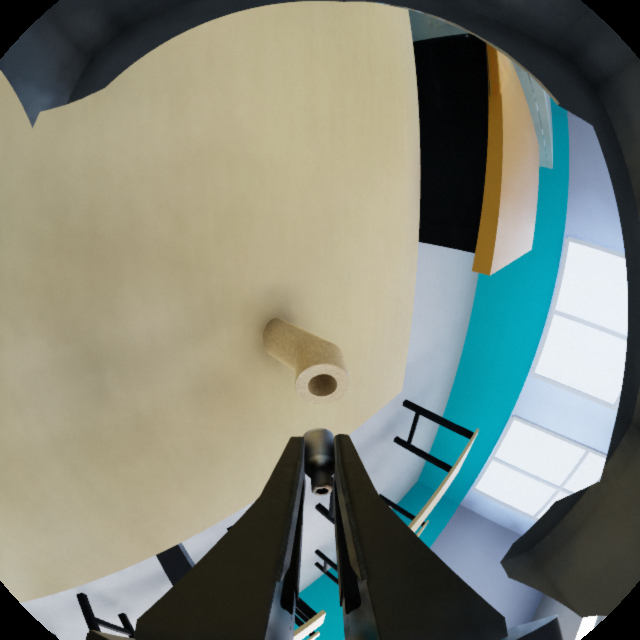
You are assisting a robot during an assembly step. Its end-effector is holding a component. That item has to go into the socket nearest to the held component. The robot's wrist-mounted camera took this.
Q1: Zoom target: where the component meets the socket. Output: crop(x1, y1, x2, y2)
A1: crop(240, 340, 420, 520)
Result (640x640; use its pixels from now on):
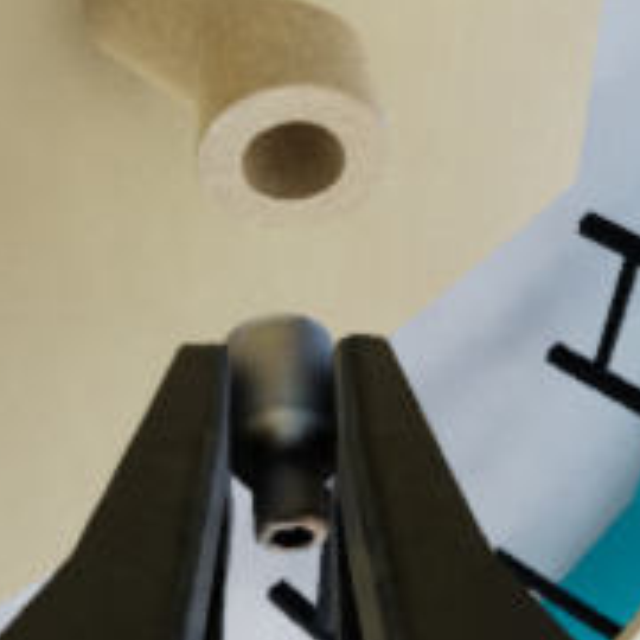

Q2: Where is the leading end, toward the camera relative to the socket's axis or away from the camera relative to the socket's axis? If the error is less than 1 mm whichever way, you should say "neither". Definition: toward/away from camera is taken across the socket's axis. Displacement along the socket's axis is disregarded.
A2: Away

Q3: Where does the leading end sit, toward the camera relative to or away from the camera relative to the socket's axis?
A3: Away

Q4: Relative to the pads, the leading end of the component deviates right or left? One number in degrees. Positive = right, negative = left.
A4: -3.7

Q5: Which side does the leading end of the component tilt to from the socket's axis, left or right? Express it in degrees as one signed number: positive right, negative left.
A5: -0.1
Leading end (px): (276, 345)
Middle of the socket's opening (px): (293, 162)
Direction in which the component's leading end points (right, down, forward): [-0.07, -0.47, 0.88]
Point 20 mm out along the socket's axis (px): (307, 282)
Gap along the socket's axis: 27 mm
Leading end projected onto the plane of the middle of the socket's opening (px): (263, 175)
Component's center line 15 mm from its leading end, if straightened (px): (286, 464)
